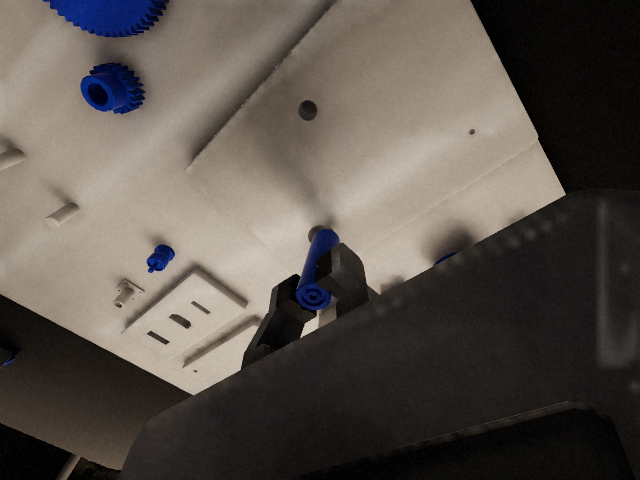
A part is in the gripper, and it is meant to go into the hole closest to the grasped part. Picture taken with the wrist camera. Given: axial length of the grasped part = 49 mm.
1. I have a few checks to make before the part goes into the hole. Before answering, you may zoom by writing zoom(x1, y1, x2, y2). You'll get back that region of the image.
zoom(230, 190, 370, 330)
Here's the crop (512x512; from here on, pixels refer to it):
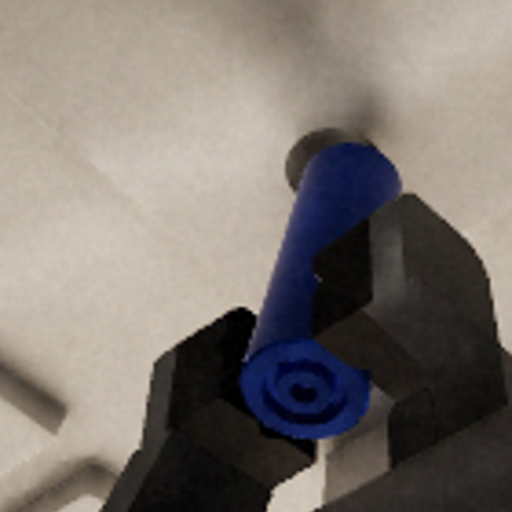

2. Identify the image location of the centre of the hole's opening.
[335, 171]

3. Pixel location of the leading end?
[352, 185]

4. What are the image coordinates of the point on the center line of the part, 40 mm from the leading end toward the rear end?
[314, 344]

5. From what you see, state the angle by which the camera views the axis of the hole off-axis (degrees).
35°

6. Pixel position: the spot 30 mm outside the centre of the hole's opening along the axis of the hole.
[321, 288]

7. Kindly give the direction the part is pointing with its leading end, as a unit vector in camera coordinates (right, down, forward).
[0.14, -0.51, 0.85]

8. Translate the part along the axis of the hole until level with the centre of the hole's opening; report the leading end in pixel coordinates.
[354, 156]

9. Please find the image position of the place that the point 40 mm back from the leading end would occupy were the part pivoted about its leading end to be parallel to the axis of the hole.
[334, 363]

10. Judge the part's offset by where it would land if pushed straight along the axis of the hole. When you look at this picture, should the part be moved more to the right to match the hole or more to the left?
left

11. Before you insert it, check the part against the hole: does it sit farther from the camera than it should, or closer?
Closer

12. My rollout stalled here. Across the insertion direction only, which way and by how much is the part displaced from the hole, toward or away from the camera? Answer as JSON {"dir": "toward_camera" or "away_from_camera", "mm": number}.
{"dir": "toward_camera", "mm": 4}

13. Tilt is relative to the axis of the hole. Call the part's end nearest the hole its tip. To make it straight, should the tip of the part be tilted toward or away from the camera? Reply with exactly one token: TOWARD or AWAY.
TOWARD

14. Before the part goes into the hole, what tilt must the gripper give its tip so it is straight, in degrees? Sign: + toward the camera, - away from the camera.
+4°

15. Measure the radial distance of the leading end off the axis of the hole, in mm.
5 mm
